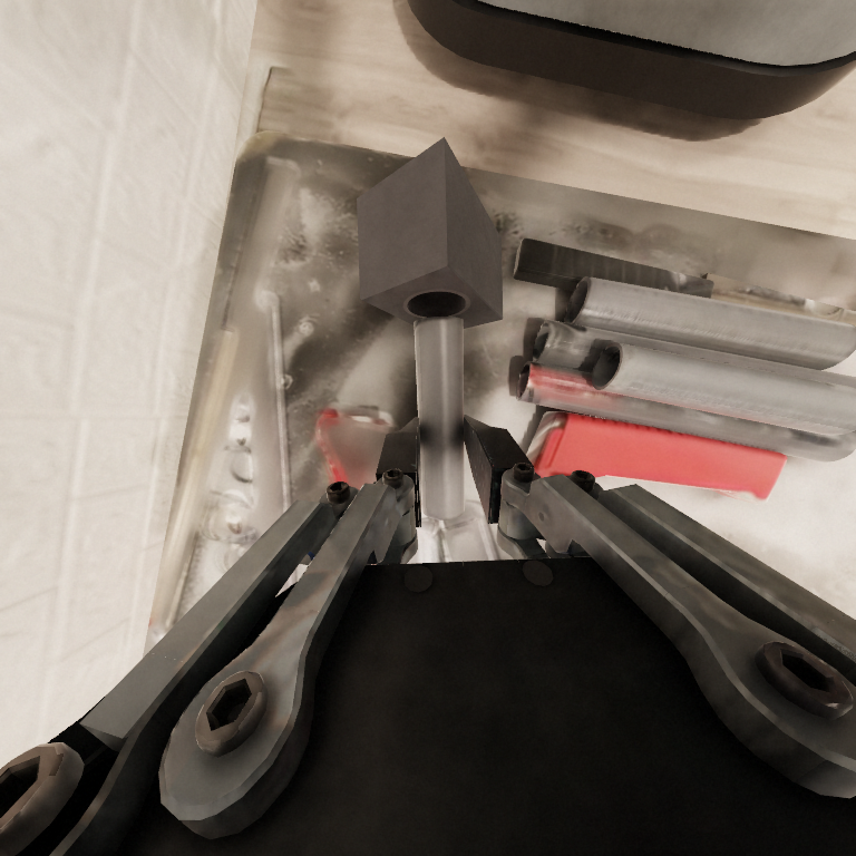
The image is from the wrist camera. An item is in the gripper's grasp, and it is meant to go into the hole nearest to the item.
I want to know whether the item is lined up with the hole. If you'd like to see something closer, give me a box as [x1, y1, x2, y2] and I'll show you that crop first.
[300, 240, 560, 500]
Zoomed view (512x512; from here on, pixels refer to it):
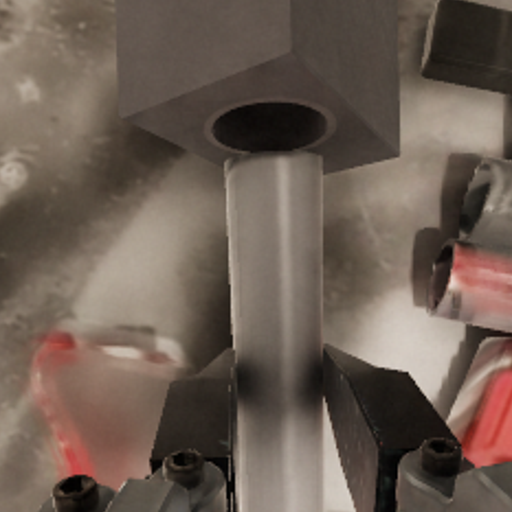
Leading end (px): (273, 160)
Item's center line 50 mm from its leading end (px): (279, 375)
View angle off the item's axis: 80°
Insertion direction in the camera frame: [-0.03, -1.00, -0.02]
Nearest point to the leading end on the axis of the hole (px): (270, 157)
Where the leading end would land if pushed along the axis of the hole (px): (272, 133)

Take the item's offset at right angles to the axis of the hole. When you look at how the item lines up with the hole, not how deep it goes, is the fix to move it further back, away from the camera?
No

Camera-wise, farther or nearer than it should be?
Farther

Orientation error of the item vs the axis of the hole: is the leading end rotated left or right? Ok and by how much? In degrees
0°

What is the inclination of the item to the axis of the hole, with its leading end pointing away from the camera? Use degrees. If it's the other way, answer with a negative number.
-11

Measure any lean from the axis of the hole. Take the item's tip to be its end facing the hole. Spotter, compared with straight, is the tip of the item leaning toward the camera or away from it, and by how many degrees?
Toward the camera, 11°

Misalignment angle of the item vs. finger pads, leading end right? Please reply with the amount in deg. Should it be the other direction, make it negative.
0
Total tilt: 11°
